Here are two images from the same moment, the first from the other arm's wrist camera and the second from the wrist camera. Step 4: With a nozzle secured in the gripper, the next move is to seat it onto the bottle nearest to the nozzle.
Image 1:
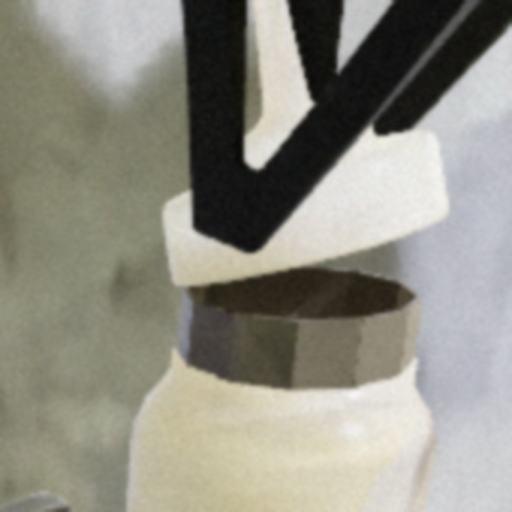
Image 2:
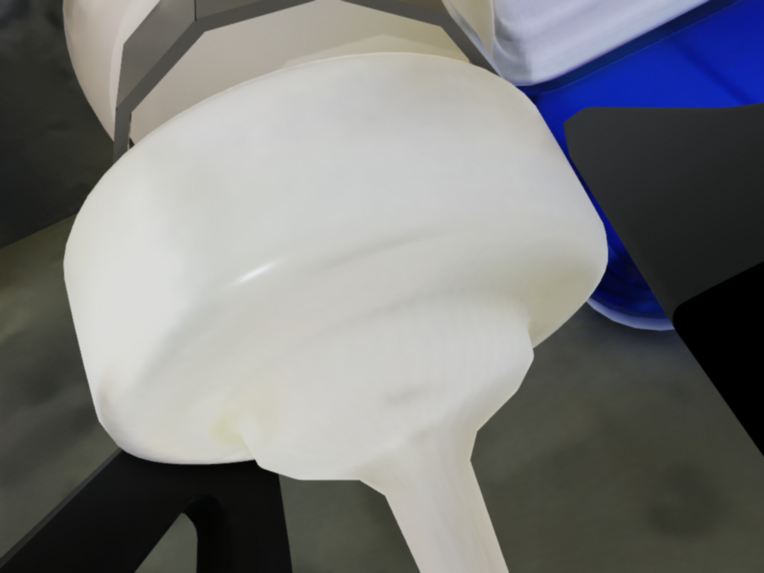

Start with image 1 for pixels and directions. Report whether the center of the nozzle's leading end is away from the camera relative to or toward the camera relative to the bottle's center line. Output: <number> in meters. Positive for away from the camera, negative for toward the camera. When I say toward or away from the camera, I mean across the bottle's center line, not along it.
+0.0004
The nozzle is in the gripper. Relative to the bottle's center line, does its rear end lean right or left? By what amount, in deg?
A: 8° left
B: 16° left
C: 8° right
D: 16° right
B
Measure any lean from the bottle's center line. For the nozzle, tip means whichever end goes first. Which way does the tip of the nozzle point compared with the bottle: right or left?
Right
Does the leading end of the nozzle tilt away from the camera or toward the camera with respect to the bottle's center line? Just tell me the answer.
Toward
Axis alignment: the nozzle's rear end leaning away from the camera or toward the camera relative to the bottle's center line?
Away
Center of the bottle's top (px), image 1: x=300, y=291
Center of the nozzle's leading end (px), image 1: x=308, y=251
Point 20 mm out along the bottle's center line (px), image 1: x=312, y=193
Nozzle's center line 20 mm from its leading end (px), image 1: x=292, y=153
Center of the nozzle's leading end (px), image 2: x=330, y=235
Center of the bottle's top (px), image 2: x=325, y=189
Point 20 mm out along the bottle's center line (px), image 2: x=354, y=312
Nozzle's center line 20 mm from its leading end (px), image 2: x=393, y=392
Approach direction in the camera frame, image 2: [-0.21, -0.74, 0.64]
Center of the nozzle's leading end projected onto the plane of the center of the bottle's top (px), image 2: x=320, y=190
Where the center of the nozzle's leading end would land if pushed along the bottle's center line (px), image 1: x=303, y=291
